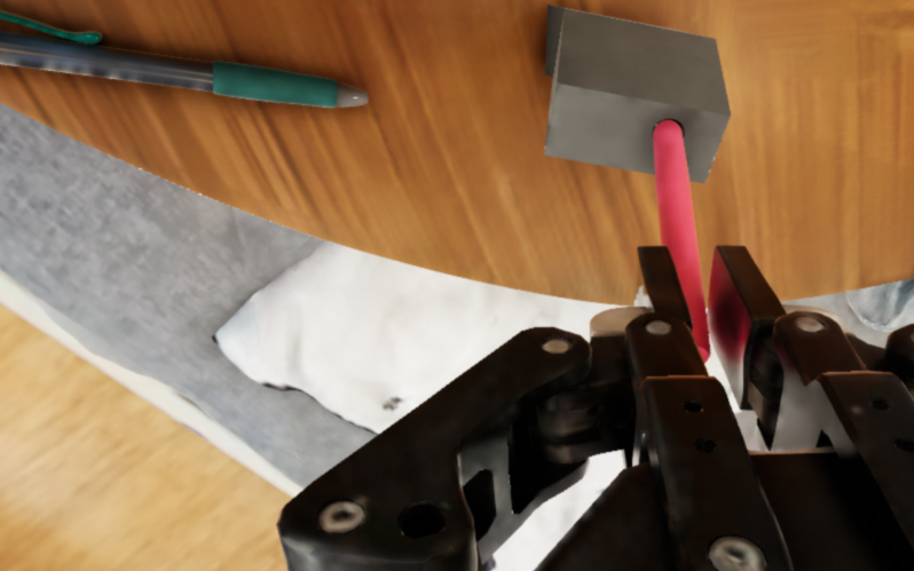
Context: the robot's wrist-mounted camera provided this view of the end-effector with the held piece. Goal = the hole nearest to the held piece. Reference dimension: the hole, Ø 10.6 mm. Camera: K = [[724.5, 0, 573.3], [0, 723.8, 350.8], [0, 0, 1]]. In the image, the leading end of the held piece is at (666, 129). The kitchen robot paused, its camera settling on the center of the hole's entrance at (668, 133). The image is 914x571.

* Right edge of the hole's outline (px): (684, 131)
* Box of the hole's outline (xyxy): [651, 118, 684, 147]
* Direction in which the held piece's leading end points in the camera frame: [0.03, -0.73, 0.68]
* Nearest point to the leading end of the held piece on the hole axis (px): (668, 135)
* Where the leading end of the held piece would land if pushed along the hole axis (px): (666, 127)
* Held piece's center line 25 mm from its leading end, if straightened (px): (671, 175)

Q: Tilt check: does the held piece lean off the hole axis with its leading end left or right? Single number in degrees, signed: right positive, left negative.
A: -0.5

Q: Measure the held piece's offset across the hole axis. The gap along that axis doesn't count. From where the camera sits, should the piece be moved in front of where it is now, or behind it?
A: behind

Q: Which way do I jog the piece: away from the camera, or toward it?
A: away

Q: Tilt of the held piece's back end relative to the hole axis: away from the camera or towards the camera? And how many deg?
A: 1.0 degrees towards

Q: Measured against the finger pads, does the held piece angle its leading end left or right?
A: Right
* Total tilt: 1.1 degrees
